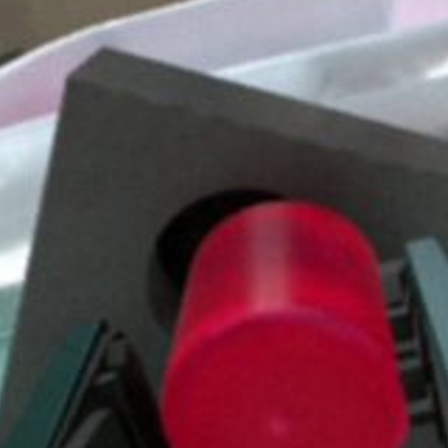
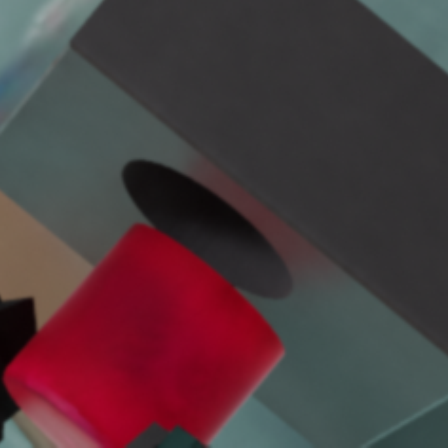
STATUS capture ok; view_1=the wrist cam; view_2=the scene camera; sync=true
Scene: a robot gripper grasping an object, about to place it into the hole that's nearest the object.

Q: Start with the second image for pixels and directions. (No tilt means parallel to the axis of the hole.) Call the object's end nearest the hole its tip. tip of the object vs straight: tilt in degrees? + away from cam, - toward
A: -6°
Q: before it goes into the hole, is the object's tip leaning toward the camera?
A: yes
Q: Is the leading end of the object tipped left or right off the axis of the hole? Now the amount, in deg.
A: Right, 3°
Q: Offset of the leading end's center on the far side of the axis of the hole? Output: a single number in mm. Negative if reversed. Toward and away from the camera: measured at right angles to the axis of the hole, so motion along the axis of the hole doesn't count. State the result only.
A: -3.8
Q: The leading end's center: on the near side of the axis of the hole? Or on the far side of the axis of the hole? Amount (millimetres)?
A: Near side, 3.8 mm
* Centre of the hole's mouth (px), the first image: [242, 278]
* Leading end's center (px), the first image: [284, 285]
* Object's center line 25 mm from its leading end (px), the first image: [284, 401]
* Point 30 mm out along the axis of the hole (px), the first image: [247, 389]
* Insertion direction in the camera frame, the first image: [-0.15, -0.30, 0.94]
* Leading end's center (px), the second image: [208, 290]
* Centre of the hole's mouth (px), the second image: [206, 229]
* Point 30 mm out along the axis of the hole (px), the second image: [81, 389]
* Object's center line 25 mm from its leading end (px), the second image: [92, 421]
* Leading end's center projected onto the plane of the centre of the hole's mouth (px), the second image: [241, 247]
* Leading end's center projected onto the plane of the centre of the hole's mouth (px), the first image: [280, 262]
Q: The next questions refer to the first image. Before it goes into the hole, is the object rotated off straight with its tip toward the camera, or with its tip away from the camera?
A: It's rotated with its tip toward the camera.
